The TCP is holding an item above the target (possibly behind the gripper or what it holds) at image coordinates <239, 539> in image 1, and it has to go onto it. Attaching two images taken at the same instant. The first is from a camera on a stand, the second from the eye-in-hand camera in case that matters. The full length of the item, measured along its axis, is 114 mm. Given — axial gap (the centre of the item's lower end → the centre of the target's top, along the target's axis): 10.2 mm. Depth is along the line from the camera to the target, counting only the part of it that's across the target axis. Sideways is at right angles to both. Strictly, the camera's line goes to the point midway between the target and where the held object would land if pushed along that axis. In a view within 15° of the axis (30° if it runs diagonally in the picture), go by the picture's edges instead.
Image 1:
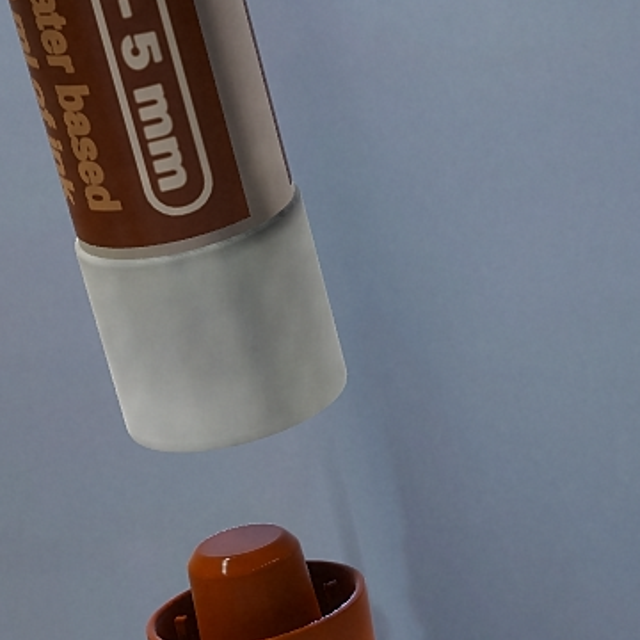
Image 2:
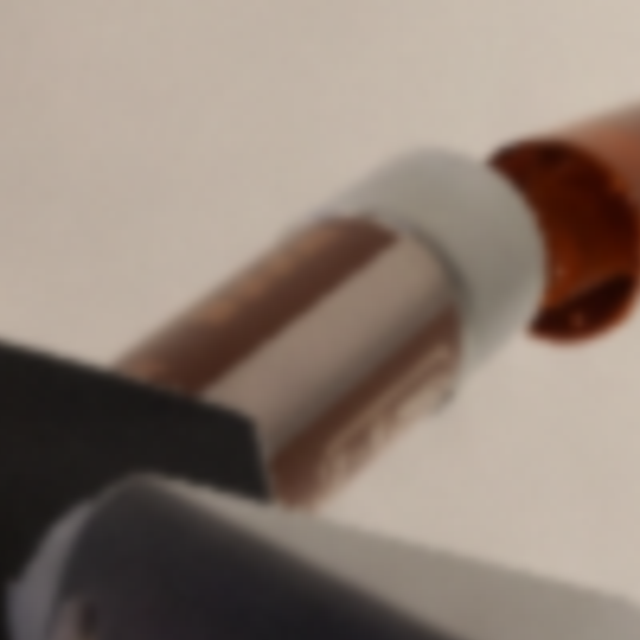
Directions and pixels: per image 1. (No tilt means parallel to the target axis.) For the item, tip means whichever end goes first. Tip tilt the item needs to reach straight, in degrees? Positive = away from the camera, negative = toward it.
-5.0°
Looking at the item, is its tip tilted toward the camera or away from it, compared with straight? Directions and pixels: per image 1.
away
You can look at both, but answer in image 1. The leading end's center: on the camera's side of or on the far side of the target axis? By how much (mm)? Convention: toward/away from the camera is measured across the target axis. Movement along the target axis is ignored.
far side, 2.8 mm
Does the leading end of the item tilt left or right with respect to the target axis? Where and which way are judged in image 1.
right
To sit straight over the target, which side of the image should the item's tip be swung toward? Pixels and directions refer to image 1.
Left
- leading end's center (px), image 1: (238, 403)
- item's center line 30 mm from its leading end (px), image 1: (140, 45)
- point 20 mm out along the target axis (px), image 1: (181, 302)
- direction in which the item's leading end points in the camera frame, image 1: [0.22, 0.89, 0.41]
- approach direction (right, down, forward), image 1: [0.20, 0.92, 0.33]
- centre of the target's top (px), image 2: (523, 259)
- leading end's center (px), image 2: (443, 254)
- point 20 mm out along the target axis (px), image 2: (410, 327)
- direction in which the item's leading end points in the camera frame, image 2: [0.34, -0.37, 0.87]
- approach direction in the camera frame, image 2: [0.41, -0.32, 0.86]
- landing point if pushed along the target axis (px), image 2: (499, 222)
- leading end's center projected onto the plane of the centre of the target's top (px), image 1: (266, 522)
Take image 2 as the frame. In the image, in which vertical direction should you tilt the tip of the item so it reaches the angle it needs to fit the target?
Down
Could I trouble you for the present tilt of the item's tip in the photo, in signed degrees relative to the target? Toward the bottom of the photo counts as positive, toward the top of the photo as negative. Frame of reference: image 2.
-4.7°
